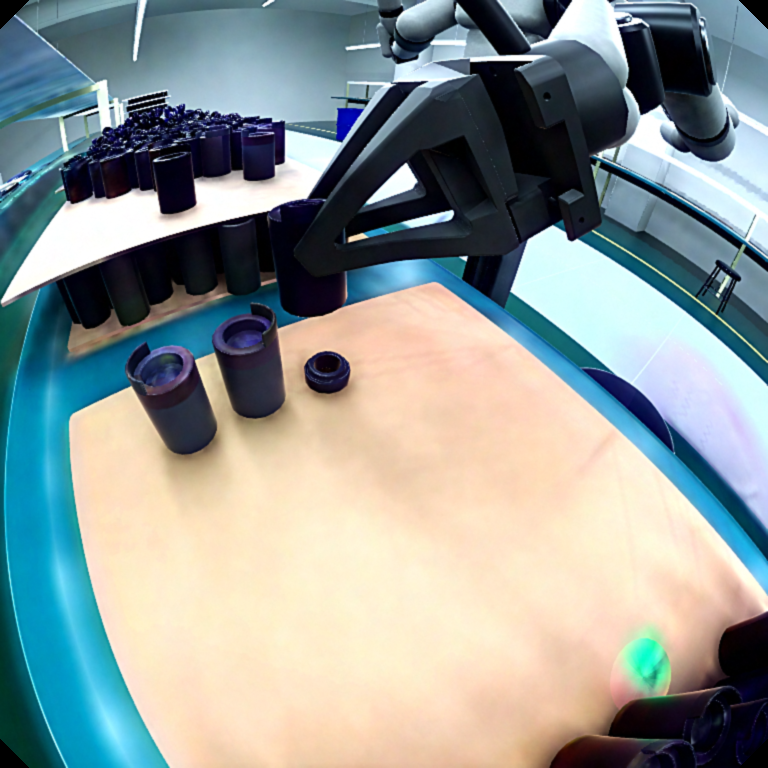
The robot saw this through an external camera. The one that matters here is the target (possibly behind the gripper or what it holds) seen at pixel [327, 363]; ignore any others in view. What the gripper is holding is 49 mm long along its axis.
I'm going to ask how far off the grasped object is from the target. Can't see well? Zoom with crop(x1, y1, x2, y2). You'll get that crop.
crop(150, 130, 450, 430)
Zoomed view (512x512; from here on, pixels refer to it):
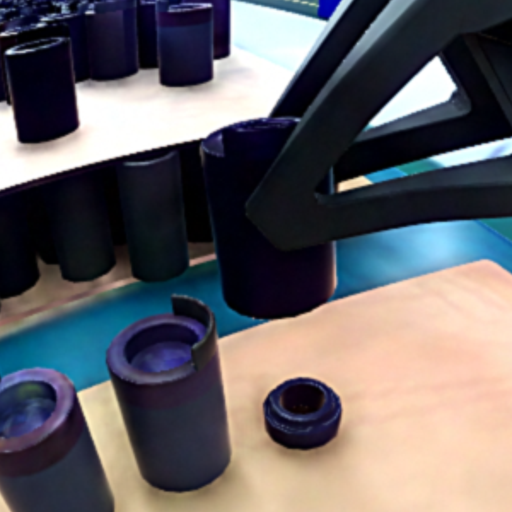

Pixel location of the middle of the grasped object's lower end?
(279, 288)

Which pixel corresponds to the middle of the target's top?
(302, 397)

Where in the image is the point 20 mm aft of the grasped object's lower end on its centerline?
(272, 221)

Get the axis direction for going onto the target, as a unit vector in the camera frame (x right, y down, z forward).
[-0.10, 0.69, 0.72]

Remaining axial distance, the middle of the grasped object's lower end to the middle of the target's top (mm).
41.1 mm

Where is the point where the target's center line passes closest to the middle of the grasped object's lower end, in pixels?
(301, 286)

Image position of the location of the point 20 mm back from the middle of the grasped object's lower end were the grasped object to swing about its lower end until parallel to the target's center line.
(278, 221)

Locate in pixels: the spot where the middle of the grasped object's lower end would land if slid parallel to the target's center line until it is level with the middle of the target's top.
(283, 400)

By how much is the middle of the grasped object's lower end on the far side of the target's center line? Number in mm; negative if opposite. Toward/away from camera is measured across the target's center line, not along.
-0.9

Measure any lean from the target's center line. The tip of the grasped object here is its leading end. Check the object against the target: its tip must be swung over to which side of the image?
Left

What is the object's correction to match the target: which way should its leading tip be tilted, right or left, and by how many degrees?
Left, 4 degrees
